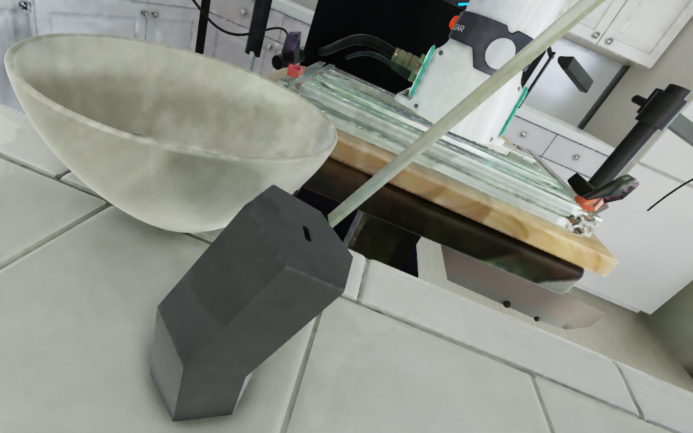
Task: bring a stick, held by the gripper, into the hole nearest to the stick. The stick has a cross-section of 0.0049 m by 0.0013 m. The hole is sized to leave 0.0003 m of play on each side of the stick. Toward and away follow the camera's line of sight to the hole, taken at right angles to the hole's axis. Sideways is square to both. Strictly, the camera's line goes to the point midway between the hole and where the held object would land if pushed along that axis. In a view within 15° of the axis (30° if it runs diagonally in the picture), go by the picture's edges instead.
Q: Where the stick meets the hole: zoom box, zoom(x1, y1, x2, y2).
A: zoom(250, 100, 420, 270)
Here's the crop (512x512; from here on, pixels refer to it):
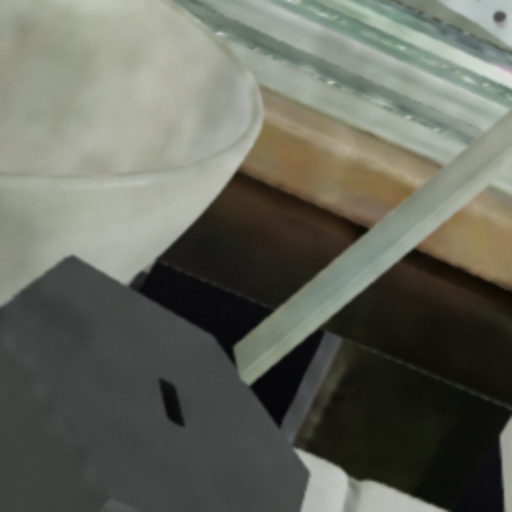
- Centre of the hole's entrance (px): (171, 401)
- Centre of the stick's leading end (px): (241, 365)
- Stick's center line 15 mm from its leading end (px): (374, 252)
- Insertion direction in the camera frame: [-0.68, 0.66, 0.33]
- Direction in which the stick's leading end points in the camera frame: [-0.74, 0.62, 0.26]
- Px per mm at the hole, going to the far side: 5.2
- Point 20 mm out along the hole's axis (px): (330, 241)
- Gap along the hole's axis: 6.5 mm
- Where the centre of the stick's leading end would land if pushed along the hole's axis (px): (192, 414)
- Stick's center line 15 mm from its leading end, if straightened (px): (363, 243)
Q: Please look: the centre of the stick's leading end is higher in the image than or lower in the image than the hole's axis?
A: Lower
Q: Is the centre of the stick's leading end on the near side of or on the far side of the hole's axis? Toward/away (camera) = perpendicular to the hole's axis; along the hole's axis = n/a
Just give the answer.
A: Far side
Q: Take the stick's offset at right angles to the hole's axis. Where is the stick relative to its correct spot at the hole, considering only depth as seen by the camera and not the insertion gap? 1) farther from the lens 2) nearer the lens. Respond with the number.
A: 1
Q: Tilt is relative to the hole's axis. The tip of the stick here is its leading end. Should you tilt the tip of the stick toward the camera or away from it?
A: away
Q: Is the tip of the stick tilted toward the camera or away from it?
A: toward
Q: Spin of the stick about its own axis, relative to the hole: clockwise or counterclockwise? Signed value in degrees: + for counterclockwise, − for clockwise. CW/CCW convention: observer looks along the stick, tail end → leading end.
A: -8
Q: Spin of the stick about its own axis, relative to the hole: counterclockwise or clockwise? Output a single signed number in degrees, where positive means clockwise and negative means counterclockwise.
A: 8
